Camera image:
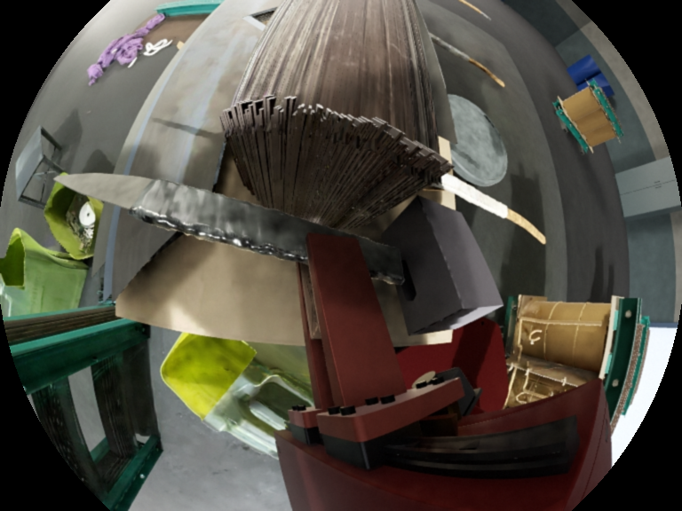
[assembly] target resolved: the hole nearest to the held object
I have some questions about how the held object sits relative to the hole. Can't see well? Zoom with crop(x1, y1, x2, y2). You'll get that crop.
crop(240, 180, 460, 400)
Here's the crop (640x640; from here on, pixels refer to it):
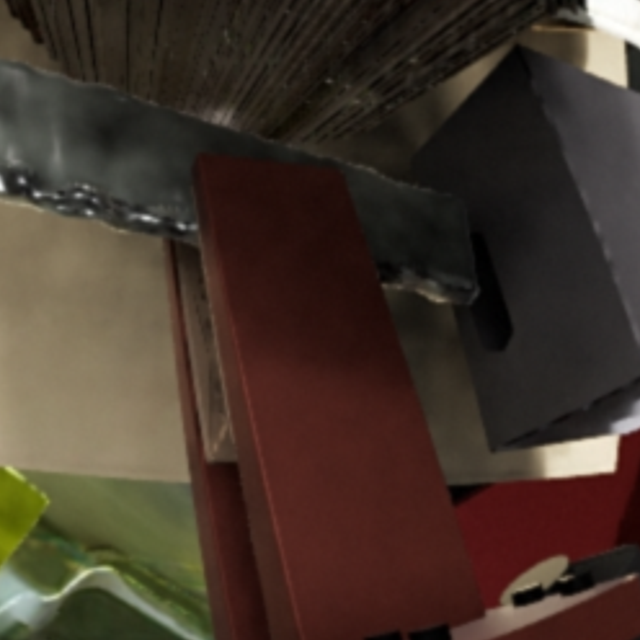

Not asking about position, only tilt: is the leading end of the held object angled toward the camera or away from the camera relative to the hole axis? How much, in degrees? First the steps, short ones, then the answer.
If it were straight, the held object would be seen about 49° from end-on
It's seen about 56° from end-on
Its back end leans 56 - 49 = 7° away from the camera, so its leading end points toward the camera
=> 7° toward

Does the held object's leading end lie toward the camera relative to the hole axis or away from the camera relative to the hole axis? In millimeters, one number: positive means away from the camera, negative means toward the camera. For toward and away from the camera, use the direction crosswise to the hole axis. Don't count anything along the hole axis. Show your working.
Leading end at [467, 252], hole at [482, 292]
Gap along the axis ≈ 3.7 mm
Pushed straight in, it lands at [482, 254]
Its miss has a component of 4.2 px away from the camera
Scale that way ≈ 3.65 px/mm
Offset = 4.2 / 3.65 = 1.2 mm
=> 1.2

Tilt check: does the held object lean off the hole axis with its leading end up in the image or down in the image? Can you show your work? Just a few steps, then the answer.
Leading end at [467, 252]
50 mm back along its center line: [200, 177]
If it were straight, that would be at [203, 219]
The difference has a component of 43.9 px up in the image
At about 6.7 px/mm, that's 43.9 / 6.7 = 6.6 mm
Its back end leans asin(6.6 / 50) = 8° that way, so its leading end points down in the image
=> down
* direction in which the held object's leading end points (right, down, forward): [0.91, 0.25, 0.34]
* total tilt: 10°
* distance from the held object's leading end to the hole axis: 7.1 mm
